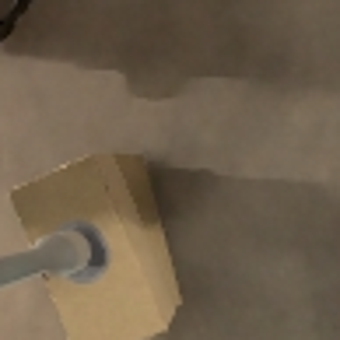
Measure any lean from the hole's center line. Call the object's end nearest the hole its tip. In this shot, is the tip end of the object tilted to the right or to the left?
It's tilted to the right.
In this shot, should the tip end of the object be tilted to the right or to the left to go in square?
It should be tilted to the left.
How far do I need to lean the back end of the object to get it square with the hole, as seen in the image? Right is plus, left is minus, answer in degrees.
2°
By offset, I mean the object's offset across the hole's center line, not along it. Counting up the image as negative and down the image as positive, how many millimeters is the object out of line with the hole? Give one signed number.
-3 mm
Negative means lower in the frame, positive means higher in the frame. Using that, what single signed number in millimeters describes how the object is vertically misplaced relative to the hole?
+3 mm
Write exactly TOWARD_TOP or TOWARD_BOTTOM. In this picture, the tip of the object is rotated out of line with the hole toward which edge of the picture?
TOWARD_BOTTOM
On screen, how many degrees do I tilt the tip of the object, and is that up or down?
4°, up
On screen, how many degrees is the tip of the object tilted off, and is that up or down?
4°, down
